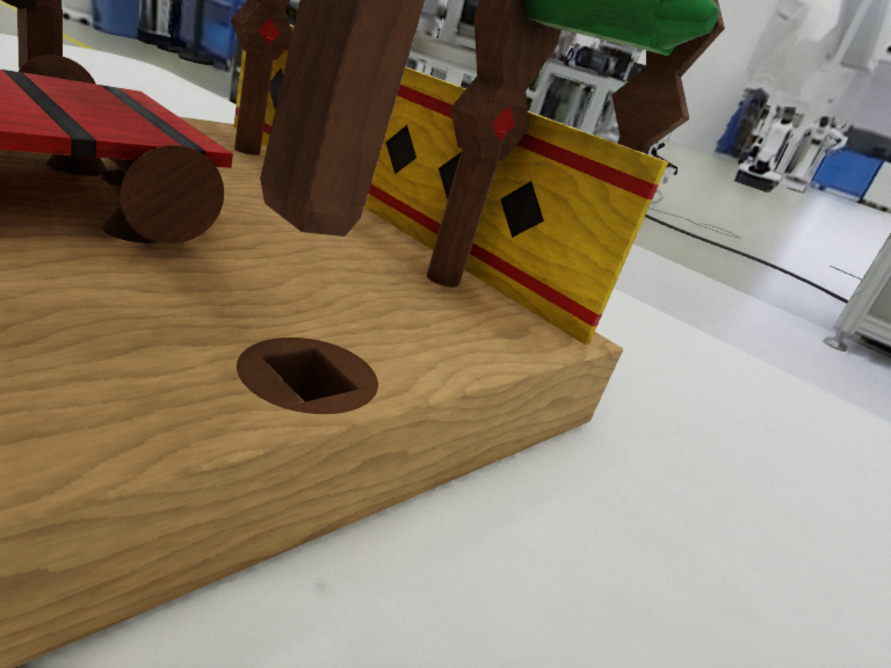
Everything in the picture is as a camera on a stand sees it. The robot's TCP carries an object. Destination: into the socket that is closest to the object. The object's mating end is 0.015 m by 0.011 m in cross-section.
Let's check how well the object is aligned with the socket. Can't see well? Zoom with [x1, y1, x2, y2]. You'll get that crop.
[90, 0, 610, 520]
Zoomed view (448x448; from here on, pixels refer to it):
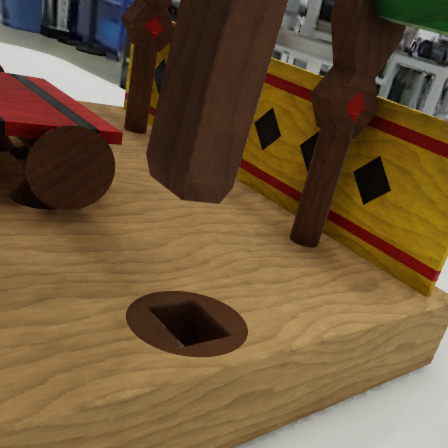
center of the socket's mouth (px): [189, 321]
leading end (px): [184, 190]
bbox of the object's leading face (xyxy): [146, 174, 223, 205]
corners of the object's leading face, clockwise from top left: [146, 174], [187, 180], [223, 205], [180, 201]
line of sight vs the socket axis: 58.5°
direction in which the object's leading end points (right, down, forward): [-0.33, 0.87, 0.36]
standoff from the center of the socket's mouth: 32.3 mm
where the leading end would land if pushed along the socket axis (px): [159, 328]
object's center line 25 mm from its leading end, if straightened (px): [209, 54]
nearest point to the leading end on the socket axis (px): [216, 189]
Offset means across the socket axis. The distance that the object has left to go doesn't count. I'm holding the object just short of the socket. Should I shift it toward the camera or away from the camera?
I should shift it away from the camera.
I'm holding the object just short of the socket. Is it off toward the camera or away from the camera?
It's off toward the camera.
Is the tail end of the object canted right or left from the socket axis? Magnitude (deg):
right, 3.9°
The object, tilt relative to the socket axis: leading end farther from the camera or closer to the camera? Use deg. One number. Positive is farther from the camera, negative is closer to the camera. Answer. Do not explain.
-2.8
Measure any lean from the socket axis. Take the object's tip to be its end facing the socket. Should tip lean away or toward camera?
away
